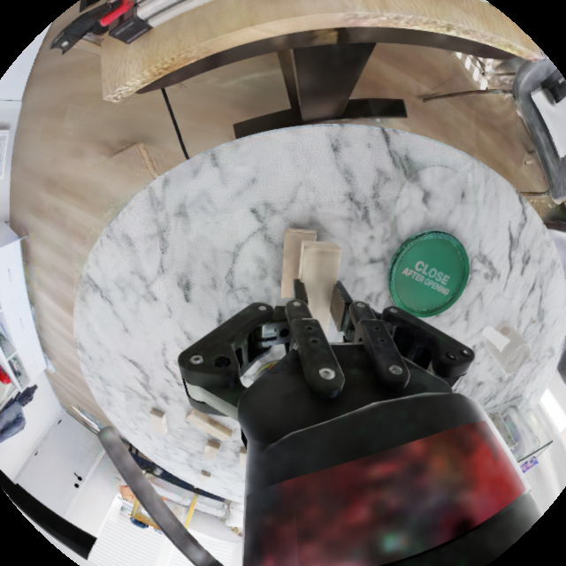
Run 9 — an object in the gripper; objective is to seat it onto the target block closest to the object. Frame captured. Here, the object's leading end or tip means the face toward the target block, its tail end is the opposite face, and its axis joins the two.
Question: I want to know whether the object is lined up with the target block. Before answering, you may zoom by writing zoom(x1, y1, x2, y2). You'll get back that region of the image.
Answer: zoom(240, 190, 410, 360)
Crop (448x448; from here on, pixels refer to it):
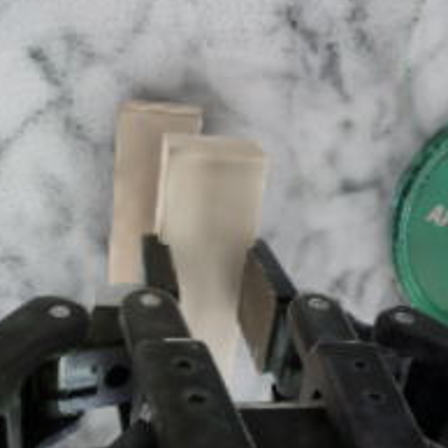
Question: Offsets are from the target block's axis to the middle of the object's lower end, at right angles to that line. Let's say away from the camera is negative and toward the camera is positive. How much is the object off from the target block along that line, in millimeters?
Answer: -1.3 mm
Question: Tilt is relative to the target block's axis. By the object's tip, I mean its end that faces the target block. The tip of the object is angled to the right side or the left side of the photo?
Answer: It is angled to the left side.
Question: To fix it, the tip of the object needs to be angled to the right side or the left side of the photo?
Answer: It needs to be angled to the right side.
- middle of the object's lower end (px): (194,262)
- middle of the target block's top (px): (150,230)
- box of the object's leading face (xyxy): [140, 132, 255, 369]
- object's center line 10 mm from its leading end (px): (199,279)
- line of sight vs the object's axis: 28.9 deg
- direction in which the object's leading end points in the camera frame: [-0.02, -0.44, 0.90]
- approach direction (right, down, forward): [0.11, -0.41, 0.91]
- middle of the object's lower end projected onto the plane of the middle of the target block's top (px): (194,237)
